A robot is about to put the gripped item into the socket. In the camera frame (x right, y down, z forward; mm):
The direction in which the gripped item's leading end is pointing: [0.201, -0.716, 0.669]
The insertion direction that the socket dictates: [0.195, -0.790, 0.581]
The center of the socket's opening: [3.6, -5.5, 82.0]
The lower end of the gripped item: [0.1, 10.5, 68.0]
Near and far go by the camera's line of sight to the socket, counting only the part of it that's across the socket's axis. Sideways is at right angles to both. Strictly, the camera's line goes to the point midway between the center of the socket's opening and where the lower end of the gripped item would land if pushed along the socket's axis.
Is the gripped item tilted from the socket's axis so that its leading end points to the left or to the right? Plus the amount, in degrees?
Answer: 1 degree right

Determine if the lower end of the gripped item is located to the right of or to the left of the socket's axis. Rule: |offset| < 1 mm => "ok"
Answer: ok

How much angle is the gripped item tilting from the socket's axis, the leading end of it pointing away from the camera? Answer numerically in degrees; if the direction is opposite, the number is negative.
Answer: 6

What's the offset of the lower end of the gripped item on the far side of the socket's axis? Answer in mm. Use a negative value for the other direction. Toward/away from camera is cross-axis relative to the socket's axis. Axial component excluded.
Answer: -2
